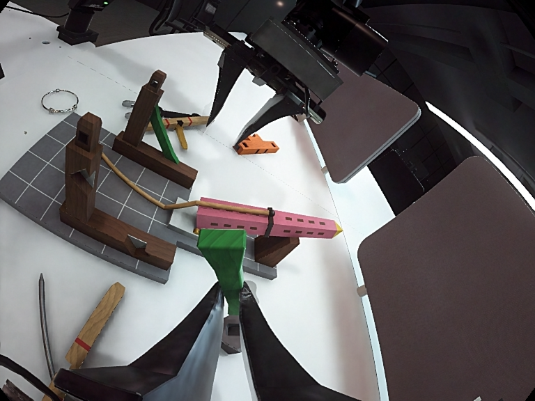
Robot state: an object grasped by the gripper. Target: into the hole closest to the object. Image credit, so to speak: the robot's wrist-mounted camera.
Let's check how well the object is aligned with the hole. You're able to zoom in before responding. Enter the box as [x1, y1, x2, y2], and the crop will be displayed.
[170, 250, 270, 350]
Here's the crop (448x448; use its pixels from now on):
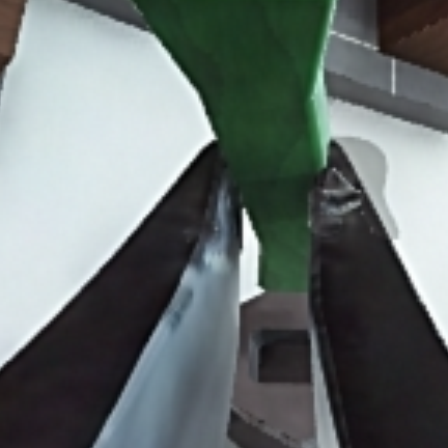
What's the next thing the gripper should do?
Shift the object 4.1 mm to the left and 7.3 mm toward the bottom of the picture. Then guide it straight in.
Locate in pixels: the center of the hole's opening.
(300, 356)
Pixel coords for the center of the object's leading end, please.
(313, 268)
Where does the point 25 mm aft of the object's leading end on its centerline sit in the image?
(298, 215)
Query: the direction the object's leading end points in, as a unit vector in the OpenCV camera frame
[-0.03, 0.68, 0.73]
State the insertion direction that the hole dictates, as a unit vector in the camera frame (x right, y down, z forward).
[-0.04, 0.69, 0.72]
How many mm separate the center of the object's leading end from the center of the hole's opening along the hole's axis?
Hard to tell from nearly end-on: roughly 17 to 36 mm. A look from the side would settle it.
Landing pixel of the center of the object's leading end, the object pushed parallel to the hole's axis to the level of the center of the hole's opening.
(326, 317)
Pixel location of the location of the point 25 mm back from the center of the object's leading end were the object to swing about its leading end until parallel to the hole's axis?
(299, 213)
